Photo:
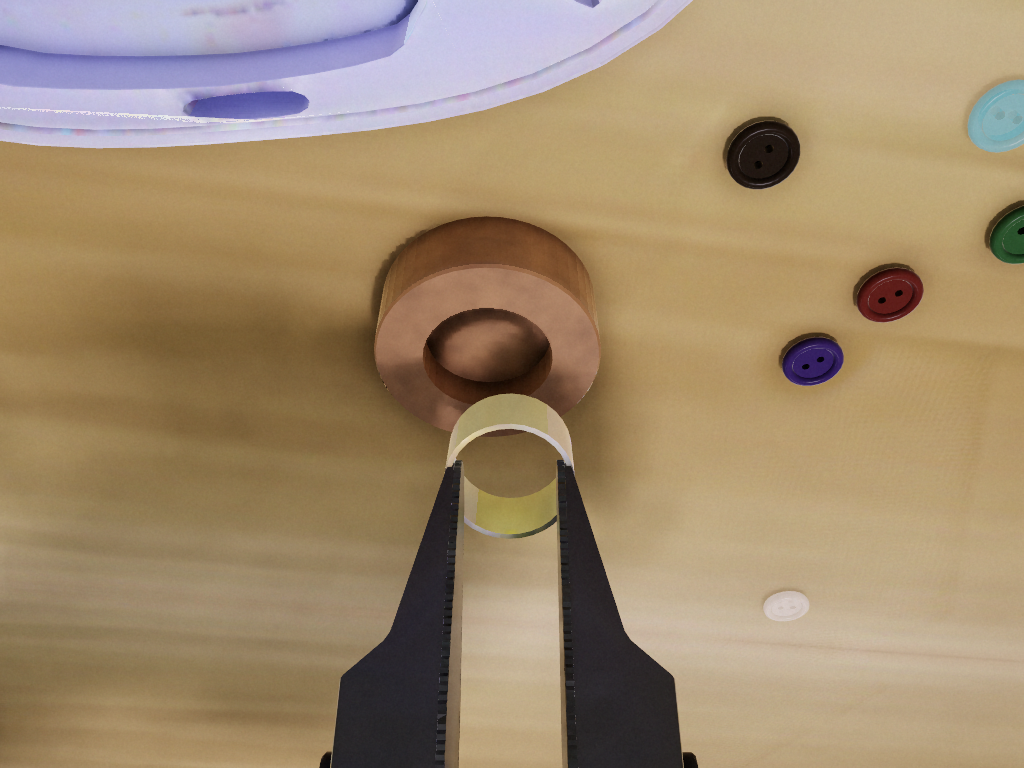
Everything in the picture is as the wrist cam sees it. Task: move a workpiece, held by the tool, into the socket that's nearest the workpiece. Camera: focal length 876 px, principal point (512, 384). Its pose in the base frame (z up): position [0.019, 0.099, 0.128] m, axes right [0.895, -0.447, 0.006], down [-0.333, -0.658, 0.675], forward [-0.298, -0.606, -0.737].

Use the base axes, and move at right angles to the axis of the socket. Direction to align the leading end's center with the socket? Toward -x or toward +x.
-x

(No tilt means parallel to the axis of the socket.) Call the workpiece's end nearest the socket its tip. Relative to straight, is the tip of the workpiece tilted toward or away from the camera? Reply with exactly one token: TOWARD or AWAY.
AWAY

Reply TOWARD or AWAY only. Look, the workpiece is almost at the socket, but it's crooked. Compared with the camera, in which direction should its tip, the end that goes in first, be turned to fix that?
TOWARD

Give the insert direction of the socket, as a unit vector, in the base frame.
[0.00, 0.00, -1.00]

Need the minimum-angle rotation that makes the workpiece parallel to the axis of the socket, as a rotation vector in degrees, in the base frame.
[18, -8, 0]

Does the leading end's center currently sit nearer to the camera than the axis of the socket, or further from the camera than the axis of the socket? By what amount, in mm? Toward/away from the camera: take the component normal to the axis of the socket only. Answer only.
further, 4.3 mm

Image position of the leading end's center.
(510, 449)

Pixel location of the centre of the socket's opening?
(487, 359)

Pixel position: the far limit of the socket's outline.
(487, 406)

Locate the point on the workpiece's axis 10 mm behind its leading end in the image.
(509, 480)

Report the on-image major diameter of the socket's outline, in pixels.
129 px

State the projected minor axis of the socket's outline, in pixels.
97 px

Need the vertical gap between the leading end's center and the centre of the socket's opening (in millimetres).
17.0 mm

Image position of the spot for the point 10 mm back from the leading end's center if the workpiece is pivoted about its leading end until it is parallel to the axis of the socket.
(510, 497)

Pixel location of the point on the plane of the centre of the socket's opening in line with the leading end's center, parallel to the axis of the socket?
(510, 378)

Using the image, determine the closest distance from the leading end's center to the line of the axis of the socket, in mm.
5.8 mm

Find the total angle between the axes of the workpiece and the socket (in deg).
19°
